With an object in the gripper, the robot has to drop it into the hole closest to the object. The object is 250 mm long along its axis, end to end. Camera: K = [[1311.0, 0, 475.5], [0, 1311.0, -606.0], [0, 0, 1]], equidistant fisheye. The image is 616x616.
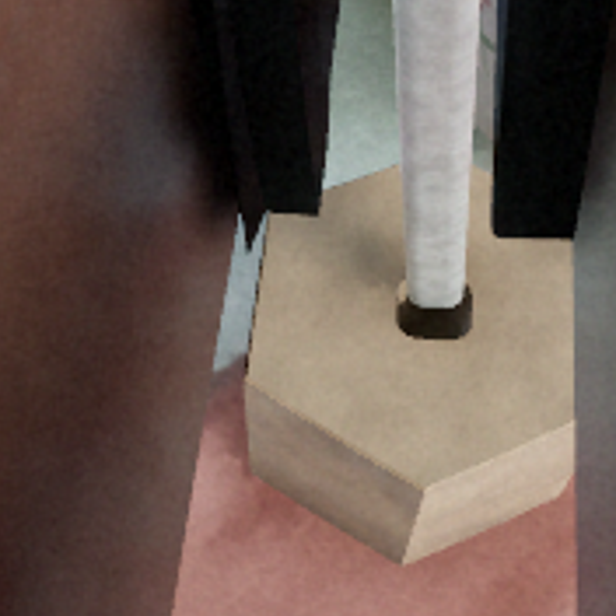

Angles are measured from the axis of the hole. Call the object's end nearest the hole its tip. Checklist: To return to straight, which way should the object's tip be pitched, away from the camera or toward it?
The tip should be pitched 7° toward the camera.
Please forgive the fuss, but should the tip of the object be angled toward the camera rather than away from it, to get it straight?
Yes
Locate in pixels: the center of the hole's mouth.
[434, 307]
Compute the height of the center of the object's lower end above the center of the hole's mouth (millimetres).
5.6 mm
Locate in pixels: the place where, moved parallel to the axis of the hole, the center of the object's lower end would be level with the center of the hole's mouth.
[431, 302]
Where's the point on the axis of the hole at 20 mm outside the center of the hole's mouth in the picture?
[449, 239]
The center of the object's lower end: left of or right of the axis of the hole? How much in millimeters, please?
Left, 0.5 mm
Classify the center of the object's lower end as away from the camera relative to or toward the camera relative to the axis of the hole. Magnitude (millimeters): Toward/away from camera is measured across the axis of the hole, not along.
Away, 0.7 mm
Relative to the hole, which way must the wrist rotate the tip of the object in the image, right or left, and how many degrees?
Left, 4 degrees
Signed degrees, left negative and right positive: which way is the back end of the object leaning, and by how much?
-4°
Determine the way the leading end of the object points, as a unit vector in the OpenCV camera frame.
[-0.03, 0.85, 0.52]
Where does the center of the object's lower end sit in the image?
[435, 284]
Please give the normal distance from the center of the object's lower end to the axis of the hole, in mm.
0.9 mm
